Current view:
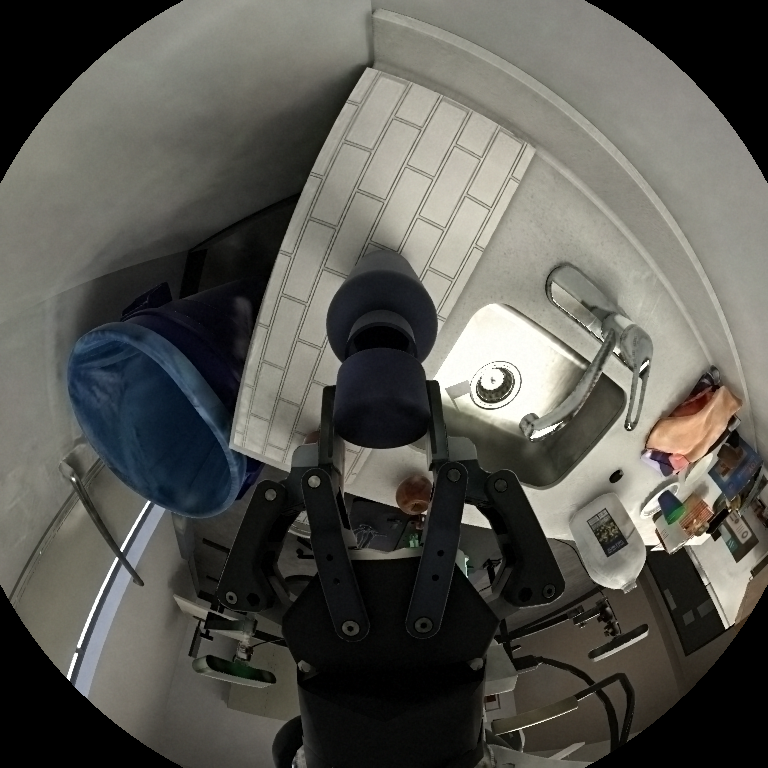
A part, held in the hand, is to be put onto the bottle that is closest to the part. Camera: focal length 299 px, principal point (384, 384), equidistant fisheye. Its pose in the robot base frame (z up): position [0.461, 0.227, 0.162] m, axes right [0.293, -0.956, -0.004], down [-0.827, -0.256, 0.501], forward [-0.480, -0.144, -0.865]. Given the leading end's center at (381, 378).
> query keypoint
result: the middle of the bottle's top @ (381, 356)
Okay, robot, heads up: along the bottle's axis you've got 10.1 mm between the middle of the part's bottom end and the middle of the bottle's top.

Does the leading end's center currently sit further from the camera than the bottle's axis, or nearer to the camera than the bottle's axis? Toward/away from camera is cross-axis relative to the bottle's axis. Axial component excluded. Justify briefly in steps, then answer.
Leading end at (381, 378), bottle at (381, 356)
Gap along the axis ≈ 10.1 mm
Pushed straight on, it lands at (381, 369)
Its miss has a component of 12.3 px further from the camera
Scale that way ≈ 1.78 px/mm
Offset = 12.3 / 1.78 = 6.9 mm
Final answer: Further

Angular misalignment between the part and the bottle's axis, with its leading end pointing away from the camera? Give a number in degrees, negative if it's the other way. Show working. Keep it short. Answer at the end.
If it were straight, the part would be seen about 29° from end-on
It's seen about 49° from end-on
Its rear end leans 49 - 29 = 20° further from the camera, so its leading end points nearer to the camera
Final answer: -20

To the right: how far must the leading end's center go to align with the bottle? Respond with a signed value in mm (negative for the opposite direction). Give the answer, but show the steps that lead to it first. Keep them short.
Leading end at (381, 378), bottle at (381, 356)
Gap along the axis ≈ 10.1 mm
Pushed straight on, it lands at (381, 369)
Its miss has a component of 0.8 px to the right
Scale that way ≈ 1.98 px/mm
Offset = 0.8 / 1.98 = 0.4 mm
Final answer: -0.4

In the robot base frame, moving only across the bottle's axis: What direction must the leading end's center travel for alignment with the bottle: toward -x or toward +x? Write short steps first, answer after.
Move to the right ≈ -0.4 mm, along [0.27, -0.96, 0.00]
Move further from the camera ≈ -6.9 mm, along [-0.96, -0.27, 0.00]
x: -0.4 × 0.27 + -6.9 × -0.96 = 6.5 mm
Final answer: +x

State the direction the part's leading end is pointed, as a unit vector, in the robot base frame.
[0.33, 0.12, -0.94]

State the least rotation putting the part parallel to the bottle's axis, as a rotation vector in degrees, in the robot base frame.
[-7, 19, 0]
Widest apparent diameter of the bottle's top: 73 px
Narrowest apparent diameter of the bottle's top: 66 px
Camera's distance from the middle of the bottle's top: 14.9 cm
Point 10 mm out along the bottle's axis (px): (380, 365)
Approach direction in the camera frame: [0.00, -0.50, 0.87]
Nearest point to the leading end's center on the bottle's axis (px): (380, 365)
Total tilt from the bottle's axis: 20°
